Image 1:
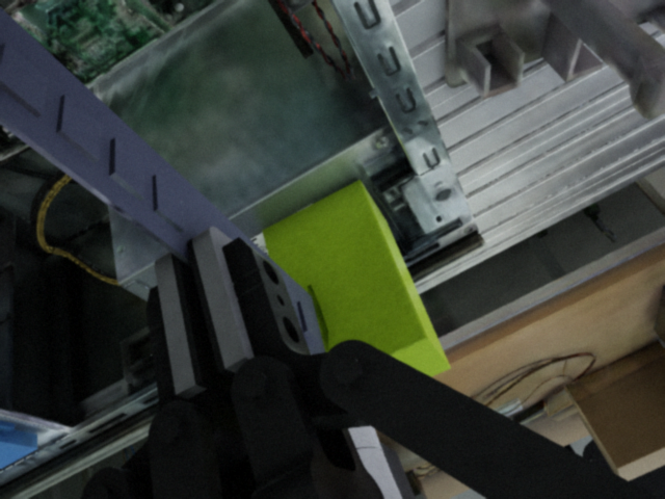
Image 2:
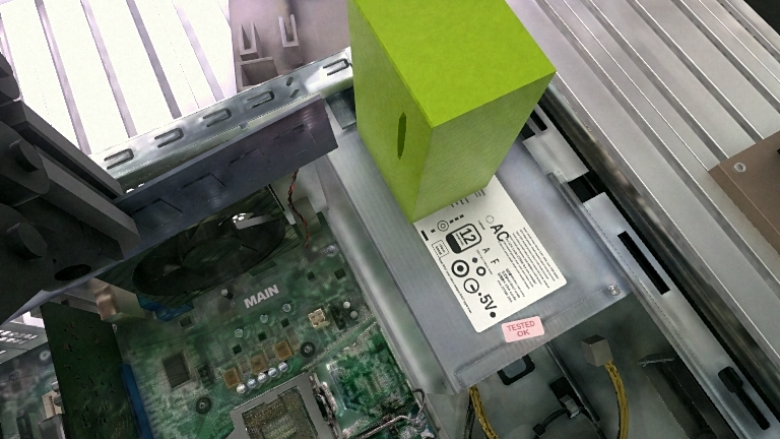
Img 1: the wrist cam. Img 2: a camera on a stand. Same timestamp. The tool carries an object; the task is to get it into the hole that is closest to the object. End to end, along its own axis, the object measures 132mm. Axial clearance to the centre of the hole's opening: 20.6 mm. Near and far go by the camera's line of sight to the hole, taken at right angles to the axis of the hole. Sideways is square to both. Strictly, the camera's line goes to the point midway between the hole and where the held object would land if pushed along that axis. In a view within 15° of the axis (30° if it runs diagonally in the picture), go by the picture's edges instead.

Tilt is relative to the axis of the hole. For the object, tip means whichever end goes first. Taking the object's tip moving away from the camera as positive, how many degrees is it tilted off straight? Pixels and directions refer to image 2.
-3°
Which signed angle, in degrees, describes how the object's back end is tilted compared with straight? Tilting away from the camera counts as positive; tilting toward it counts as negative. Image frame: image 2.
+3°
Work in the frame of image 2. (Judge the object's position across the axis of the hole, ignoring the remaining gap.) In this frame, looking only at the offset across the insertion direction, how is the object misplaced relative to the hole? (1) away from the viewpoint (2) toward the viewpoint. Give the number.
2
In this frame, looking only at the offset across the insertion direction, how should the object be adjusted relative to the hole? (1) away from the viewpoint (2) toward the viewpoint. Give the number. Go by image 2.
1
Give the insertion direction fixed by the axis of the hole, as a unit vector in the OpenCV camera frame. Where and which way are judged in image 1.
[0.39, 0.45, 0.80]
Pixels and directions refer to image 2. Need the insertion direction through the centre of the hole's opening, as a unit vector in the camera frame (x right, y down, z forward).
[0.89, -0.43, 0.17]
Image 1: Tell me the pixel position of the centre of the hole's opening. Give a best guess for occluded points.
(317, 316)
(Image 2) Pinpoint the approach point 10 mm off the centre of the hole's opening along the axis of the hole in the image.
(373, 150)
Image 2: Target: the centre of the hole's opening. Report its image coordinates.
(401, 137)
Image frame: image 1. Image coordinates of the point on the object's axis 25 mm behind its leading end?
(282, 300)
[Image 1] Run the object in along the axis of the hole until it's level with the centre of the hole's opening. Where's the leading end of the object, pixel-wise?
(341, 349)
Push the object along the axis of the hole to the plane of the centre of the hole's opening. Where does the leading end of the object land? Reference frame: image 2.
(396, 94)
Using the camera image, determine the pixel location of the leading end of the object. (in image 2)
(330, 123)
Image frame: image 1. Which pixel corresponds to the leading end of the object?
(318, 331)
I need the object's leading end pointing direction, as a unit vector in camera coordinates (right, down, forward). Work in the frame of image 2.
[0.87, -0.48, 0.10]
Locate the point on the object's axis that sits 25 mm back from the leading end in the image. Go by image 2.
(248, 166)
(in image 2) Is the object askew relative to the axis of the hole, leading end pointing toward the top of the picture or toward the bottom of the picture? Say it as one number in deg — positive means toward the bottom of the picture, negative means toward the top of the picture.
-3
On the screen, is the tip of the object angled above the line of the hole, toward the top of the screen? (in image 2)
Yes
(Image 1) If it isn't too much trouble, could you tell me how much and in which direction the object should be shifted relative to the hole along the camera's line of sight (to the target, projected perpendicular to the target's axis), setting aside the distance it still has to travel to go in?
17 mm away from the camera
